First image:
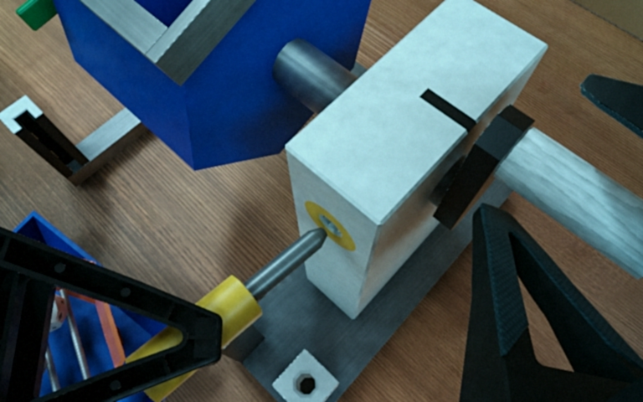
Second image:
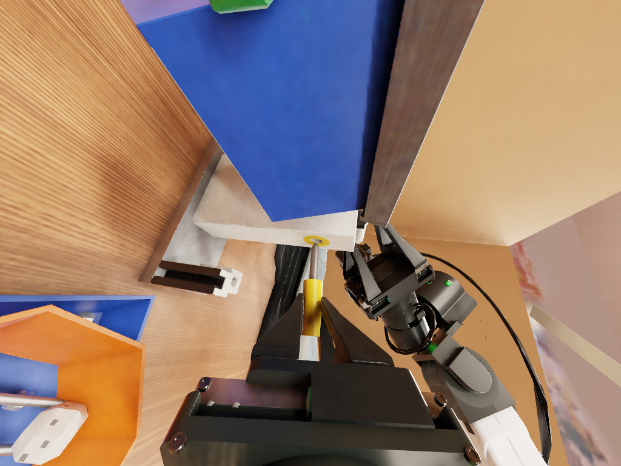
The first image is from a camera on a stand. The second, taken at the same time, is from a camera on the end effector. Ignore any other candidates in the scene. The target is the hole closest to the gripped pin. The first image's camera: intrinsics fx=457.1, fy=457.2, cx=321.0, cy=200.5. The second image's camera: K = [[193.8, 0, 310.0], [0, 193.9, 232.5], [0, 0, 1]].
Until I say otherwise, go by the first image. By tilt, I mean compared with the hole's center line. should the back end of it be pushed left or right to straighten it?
right
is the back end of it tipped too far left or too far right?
left
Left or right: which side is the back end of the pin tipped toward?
Left
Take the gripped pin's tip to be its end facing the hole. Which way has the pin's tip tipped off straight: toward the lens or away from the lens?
Away from the lens, by 5°.
